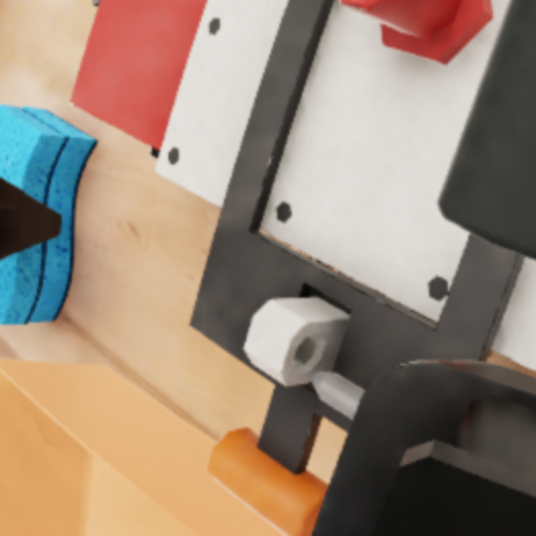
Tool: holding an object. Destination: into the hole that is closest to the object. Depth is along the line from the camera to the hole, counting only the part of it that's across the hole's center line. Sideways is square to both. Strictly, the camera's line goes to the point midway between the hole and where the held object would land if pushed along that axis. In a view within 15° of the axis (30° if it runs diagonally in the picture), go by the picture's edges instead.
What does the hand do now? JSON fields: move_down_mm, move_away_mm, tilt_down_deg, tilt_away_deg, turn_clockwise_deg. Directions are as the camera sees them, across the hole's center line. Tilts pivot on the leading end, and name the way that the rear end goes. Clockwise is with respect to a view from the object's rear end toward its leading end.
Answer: {"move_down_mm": -3.8, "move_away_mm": 1.8, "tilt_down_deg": 0, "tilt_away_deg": 1, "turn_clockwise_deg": 0}
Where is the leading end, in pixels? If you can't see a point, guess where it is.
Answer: (314, 377)
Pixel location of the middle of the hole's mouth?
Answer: (308, 353)
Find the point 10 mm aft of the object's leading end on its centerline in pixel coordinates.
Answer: (349, 399)
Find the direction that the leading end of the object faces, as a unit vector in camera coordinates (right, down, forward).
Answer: [-0.80, -0.34, 0.49]
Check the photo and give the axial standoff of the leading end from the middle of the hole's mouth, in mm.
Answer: 5.7 mm
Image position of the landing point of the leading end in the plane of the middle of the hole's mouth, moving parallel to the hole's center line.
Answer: (296, 365)
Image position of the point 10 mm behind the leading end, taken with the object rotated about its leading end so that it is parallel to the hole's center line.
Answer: (349, 399)
